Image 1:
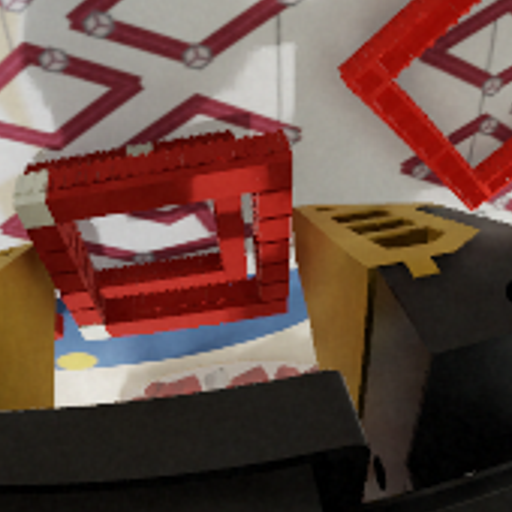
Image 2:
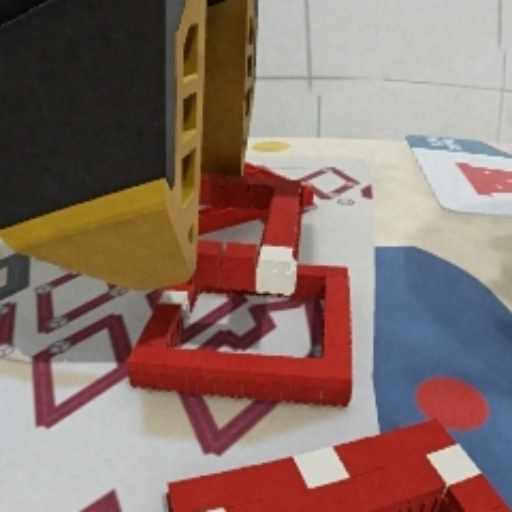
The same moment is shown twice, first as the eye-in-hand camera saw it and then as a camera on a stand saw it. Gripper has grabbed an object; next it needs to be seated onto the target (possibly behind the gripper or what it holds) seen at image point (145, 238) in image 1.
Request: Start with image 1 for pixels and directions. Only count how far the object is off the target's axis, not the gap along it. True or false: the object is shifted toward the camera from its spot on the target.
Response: True

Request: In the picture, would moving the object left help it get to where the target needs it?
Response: Yes

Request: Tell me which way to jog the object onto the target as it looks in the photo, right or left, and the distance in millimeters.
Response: Left, 5.8 millimeters

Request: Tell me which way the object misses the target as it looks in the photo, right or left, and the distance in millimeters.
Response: Right, 5.8 millimeters

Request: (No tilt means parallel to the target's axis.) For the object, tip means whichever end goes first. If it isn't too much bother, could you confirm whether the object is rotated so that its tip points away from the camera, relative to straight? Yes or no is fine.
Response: No

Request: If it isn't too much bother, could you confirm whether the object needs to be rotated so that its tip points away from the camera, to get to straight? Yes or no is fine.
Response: Yes
